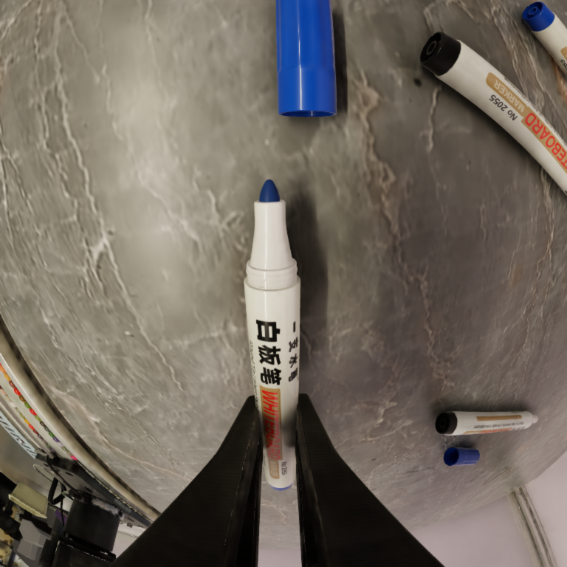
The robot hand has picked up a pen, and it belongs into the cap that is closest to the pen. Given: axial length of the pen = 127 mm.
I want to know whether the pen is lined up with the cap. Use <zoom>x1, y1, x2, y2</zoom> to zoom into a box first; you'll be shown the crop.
<zoom>120, 60, 410, 350</zoom>
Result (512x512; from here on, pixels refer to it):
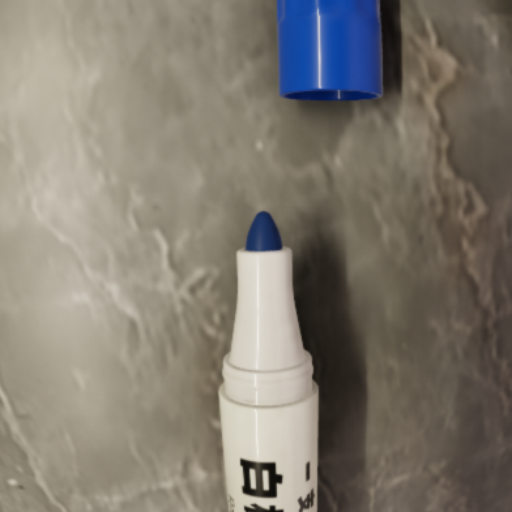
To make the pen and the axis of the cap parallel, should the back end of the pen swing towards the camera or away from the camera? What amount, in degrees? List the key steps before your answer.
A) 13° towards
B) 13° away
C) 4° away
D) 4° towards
If it were straight, the pen would be seen about 97° from end-on
It's seen about 93° from end-on
Its back end leans 97 - 93 = 4° towards the camera, so its leading end points away from the camera
Answer: C
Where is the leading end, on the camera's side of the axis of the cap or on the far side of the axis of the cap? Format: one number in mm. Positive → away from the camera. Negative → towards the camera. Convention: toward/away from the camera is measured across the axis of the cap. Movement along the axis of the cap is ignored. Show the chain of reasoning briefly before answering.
Leading end at x=263, y=211, cap at x=331, y=95
Gap along the axis ≈ 15.4 mm
Pushed straight in, it lands at x=258, y=89
Its miss has a component of 8.2 px towards the camera
Scale that way ≈ 0.91 px/mm
Offset = 8.2 / 0.91 = 9.0 mm
Answer: -9.0
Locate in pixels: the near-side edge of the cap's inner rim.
x=334, y=90
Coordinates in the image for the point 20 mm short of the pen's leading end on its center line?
x=267, y=361
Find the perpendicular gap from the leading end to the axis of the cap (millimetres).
12.8
